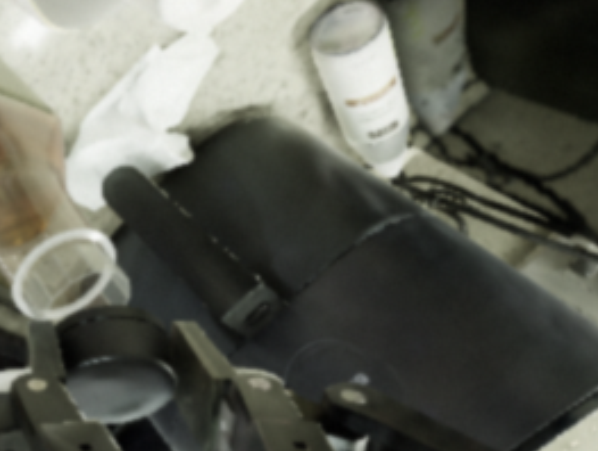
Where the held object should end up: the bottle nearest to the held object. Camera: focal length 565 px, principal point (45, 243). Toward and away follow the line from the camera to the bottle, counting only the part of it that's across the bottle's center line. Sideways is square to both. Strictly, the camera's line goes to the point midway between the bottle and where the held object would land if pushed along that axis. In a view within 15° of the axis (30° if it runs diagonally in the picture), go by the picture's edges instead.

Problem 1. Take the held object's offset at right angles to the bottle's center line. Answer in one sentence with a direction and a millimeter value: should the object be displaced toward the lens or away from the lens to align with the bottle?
It should be displaced 2 mm toward the lens.

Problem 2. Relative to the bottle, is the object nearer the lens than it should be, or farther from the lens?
Farther

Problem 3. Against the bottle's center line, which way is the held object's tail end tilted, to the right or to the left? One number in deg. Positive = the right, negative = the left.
-21

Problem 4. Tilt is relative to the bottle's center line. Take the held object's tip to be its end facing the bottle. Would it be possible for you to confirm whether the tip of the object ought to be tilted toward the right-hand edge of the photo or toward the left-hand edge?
It ought to be tilted toward the left-hand edge.

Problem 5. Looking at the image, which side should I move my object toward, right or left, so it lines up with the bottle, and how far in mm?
Right, 1 mm

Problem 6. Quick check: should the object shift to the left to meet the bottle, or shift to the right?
It should shift to the right.
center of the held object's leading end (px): (105, 342)
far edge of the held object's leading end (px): (124, 373)
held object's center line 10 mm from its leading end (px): (109, 370)
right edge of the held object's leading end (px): (165, 323)
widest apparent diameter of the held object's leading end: 124 px
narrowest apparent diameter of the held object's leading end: 71 px
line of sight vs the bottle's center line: 54°
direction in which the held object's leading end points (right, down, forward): [-0.05, -0.70, 0.71]
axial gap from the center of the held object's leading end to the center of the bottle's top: 0.013 m
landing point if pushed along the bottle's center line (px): (86, 314)
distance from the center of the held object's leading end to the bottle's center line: 0.003 m
